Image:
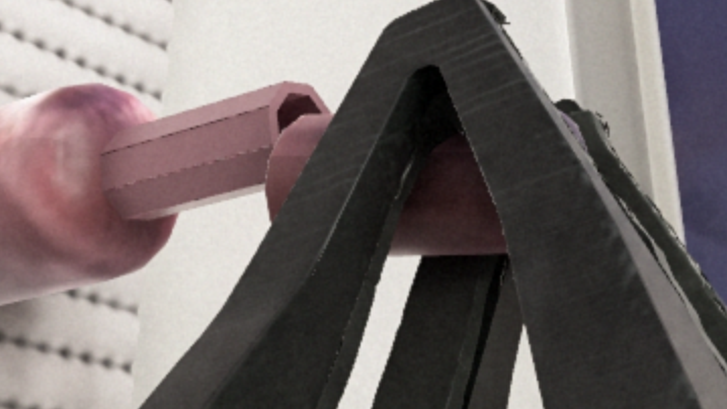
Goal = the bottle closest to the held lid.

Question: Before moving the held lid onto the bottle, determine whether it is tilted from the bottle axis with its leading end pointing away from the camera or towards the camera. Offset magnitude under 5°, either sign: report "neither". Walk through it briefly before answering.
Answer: If it were straight, the held lid would be seen about 50° from end-on
It's seen about 49° from end-on
Its rear end leans 50 - 49 = 1° towards the camera, so its leading end points away from the camera
Answer: neither

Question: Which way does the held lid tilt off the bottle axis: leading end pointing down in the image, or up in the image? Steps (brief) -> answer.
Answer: Leading end at (308, 185)
20 mm back along its center line: (451, 182)
If it were straight, that would be at (448, 151)
The difference has a component of 30.7 px down in the image
At about 9.36 px/mm, that's 30.7 / 9.36 = 3.3 mm
Its rear end leans asin(3.3 / 20) = 9° that way, so its leading end points up in the image
Answer: up

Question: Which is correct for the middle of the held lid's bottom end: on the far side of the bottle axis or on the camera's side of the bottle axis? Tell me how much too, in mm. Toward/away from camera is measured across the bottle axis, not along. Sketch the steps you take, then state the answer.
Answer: Leading end at (308, 185), bottle at (302, 128)
Gap along the axis ≈ 5.9 mm
Pushed straight on, it lands at (270, 195)
Its miss has a component of 47.7 px towards the camera
Scale that way ≈ 5.57 px/mm
Offset = 47.7 / 5.57 = 8.6 mm
Answer: 8.6 mm to the camera's side

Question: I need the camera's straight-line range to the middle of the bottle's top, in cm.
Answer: 18.3 cm

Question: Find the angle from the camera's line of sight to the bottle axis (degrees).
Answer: 50

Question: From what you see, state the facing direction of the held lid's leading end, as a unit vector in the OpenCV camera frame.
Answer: [-0.84, 0.07, 0.54]
